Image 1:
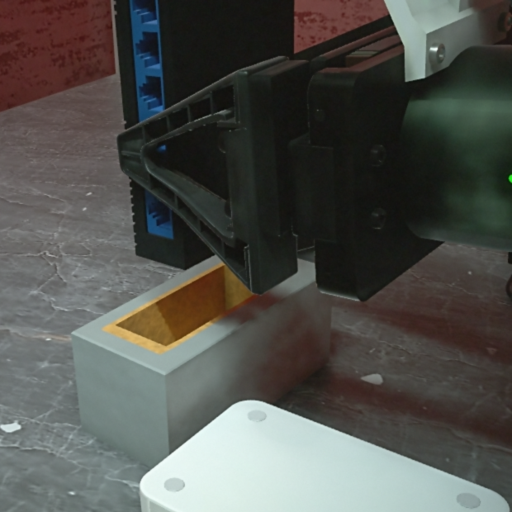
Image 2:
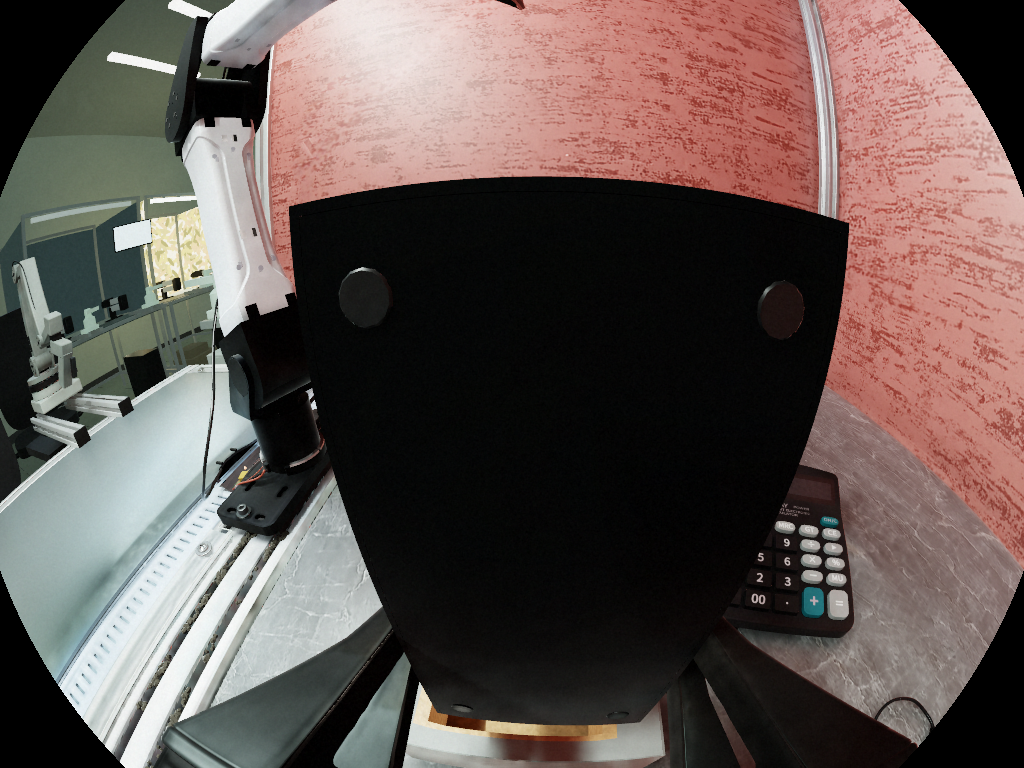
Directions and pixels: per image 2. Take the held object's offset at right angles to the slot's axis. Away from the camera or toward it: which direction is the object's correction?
Away from the camera.
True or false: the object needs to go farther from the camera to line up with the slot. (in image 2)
True
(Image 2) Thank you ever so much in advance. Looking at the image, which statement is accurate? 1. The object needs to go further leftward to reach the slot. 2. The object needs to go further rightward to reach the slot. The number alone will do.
1
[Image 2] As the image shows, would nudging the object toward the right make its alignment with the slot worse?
Yes
